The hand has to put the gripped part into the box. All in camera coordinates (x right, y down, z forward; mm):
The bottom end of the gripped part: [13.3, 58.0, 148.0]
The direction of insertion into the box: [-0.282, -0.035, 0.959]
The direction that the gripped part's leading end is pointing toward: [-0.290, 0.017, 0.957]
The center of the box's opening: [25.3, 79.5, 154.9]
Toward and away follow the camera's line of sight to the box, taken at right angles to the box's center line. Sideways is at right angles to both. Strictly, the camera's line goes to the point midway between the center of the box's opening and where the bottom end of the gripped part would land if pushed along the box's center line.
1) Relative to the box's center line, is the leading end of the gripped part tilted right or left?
Left

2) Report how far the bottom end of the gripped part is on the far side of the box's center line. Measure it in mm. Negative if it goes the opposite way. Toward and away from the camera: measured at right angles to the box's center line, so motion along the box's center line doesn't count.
-25.2

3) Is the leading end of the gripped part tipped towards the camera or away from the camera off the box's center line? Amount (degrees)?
Away, 2°
